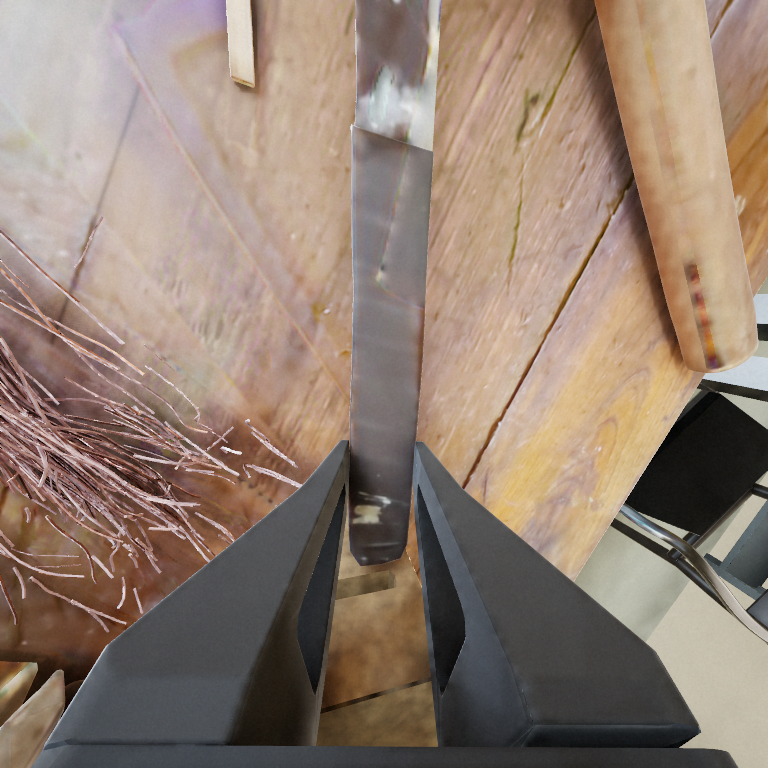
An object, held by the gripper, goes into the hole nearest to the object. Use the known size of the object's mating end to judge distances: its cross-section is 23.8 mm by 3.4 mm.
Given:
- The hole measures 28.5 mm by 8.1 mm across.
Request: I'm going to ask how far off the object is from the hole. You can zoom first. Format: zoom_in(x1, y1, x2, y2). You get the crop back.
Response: zoom_in(190, 330, 540, 680)
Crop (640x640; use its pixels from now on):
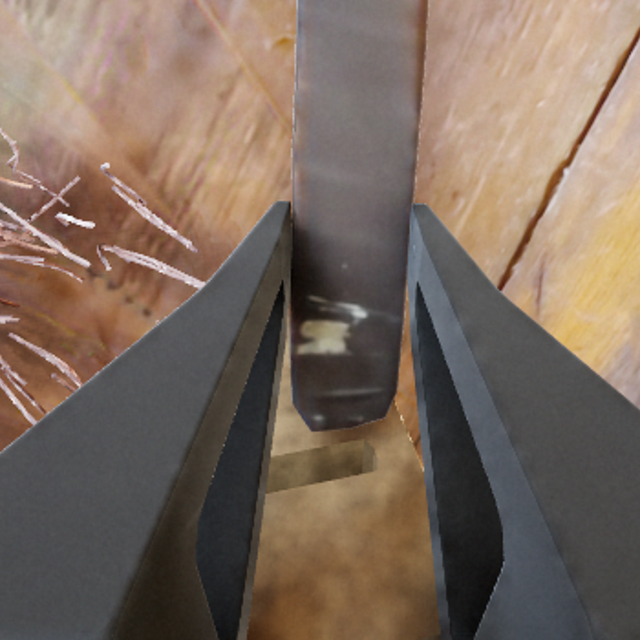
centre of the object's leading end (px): [341, 426]
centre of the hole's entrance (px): [309, 466]
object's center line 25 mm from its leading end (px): [345, 326]
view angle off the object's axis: 45°
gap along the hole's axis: 3.0 mm
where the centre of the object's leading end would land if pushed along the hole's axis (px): [341, 437]

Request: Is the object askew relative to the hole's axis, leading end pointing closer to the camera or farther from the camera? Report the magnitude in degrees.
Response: 0°

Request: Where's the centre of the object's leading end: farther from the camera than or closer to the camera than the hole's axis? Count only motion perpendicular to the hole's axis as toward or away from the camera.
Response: farther

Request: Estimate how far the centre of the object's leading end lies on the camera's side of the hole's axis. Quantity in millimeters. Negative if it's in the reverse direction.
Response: -7.2

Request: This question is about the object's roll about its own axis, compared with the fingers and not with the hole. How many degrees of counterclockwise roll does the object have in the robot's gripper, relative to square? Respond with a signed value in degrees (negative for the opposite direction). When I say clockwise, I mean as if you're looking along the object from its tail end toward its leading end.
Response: 9

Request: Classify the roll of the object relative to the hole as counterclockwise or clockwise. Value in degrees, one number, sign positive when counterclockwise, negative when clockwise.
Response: -5

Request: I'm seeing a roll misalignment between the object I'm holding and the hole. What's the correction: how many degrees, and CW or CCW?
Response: 5° CCW
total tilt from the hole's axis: 0°
